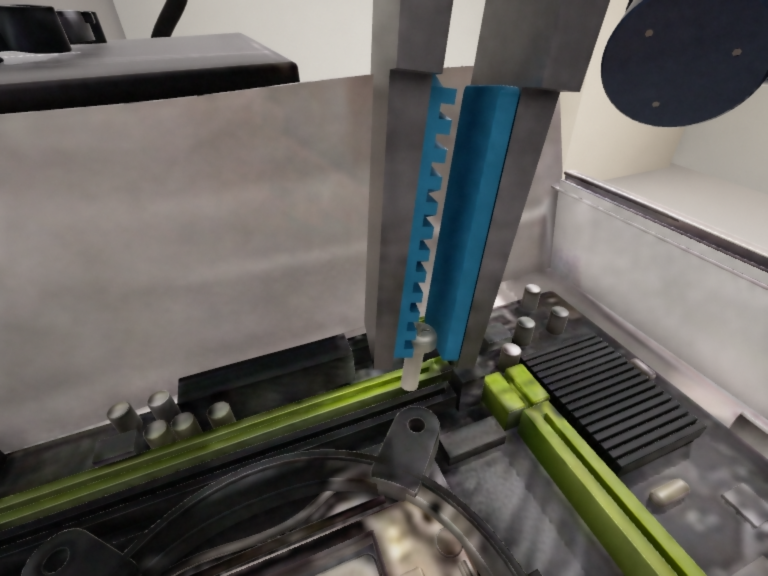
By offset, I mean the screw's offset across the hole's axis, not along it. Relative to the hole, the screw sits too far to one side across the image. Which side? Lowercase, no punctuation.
left
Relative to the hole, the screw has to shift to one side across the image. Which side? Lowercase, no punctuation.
right
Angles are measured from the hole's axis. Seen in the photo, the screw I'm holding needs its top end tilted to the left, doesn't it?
Yes
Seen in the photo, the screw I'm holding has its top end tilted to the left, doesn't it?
No
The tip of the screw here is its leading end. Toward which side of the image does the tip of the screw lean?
Left
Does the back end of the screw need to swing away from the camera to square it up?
No
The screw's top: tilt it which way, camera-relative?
Toward the camera.
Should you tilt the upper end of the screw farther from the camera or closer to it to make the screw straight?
closer
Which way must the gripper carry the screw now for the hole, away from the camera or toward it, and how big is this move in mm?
Away from the camera, 1.9 mm.
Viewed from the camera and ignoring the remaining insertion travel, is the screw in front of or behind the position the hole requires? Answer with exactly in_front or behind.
in_front
